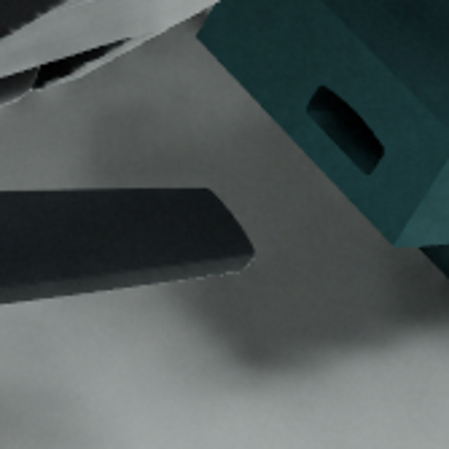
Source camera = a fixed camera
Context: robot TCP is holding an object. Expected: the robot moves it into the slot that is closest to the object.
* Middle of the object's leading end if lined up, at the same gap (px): (220, 132)
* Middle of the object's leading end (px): (232, 227)
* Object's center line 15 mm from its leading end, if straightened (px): (129, 235)
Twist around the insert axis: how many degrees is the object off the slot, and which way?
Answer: 6°, clockwise
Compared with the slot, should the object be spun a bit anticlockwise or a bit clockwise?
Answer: anticlockwise
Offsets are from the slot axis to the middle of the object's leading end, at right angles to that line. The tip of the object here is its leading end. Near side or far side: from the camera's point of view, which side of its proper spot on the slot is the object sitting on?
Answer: Near side
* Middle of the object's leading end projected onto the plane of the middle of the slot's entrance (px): (357, 218)
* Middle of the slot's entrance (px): (345, 128)
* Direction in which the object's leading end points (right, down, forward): [0.59, 0.00, 0.81]
